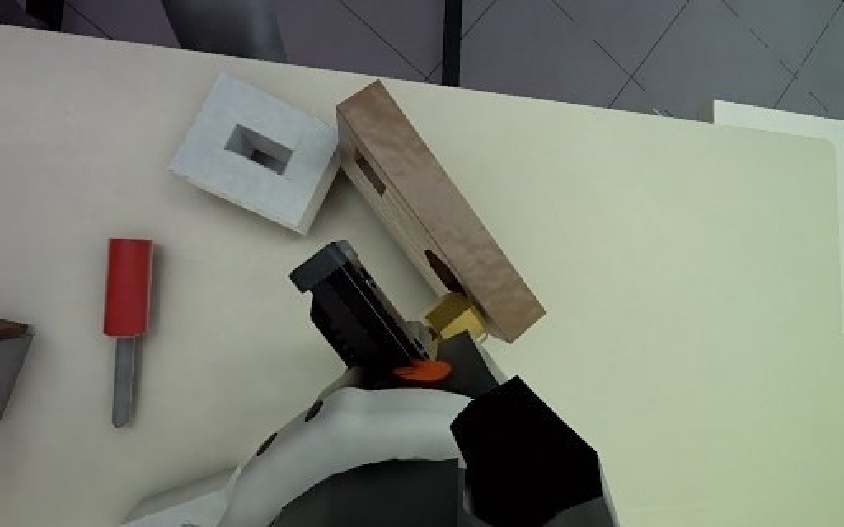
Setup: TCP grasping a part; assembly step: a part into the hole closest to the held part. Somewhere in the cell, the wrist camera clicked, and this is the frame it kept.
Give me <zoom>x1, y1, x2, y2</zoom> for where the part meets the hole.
<zoom>360, 220, 580, 440</zoom>
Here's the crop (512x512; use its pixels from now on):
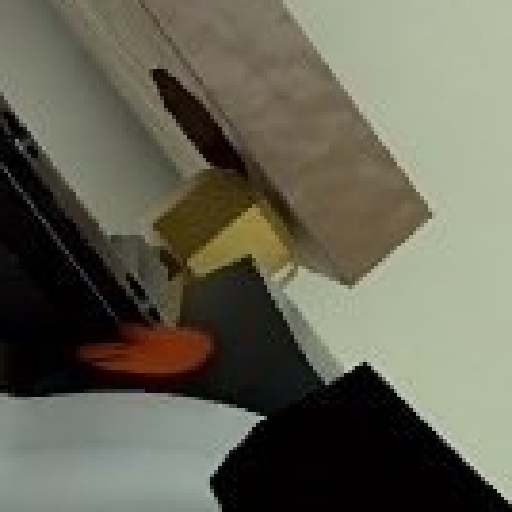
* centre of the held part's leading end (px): (258, 212)
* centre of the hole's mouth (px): (200, 130)
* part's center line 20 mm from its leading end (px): (182, 276)
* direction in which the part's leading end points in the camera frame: [0.78, -0.60, 0.21]
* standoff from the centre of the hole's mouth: 2.2 mm
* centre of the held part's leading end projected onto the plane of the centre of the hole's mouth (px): (267, 205)
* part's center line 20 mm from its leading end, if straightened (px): (181, 276)

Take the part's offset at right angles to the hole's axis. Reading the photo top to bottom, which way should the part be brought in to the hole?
Toward the top

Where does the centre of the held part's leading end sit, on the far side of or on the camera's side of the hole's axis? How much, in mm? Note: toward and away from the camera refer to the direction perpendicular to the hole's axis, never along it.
Hard to tell from this view: somewhere between 14.0 mm to the camera's side and 1.0 mm to the far side. I'd look again from closer, or from another side.
